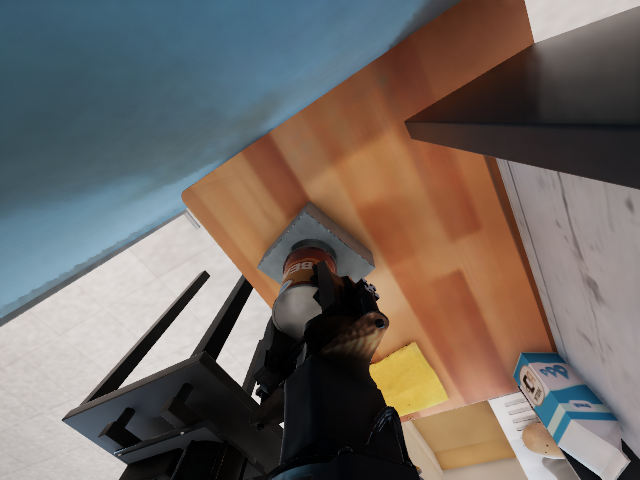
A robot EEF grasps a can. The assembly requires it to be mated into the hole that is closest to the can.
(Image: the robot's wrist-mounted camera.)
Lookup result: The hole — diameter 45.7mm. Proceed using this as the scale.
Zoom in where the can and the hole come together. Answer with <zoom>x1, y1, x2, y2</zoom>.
<zoom>260, 190, 400, 330</zoom>
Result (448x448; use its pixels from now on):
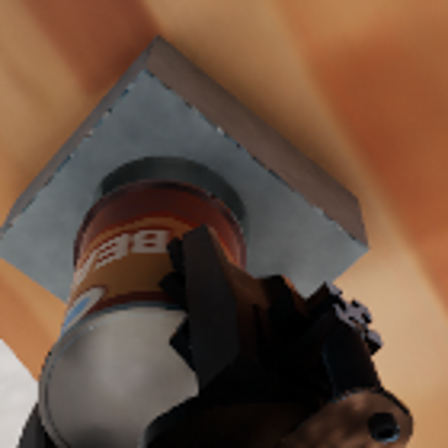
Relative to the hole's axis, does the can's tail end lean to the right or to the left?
right
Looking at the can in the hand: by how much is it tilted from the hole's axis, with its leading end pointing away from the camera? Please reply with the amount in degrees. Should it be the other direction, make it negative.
2.2
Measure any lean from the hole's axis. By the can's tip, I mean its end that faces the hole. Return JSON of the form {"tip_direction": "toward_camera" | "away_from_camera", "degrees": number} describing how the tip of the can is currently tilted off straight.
{"tip_direction": "away_from_camera", "degrees": 2.2}
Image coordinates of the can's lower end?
[160, 256]
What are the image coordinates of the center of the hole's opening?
[166, 230]
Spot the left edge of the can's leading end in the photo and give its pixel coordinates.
[75, 241]
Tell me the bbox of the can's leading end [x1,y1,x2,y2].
[74, 178, 245, 327]
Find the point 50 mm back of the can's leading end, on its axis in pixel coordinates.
[152, 378]
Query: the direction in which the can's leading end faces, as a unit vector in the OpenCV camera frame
[0.00, -0.40, 0.91]
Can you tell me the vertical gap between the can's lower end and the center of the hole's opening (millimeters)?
12.9 mm
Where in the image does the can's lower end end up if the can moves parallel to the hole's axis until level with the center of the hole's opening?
[165, 231]
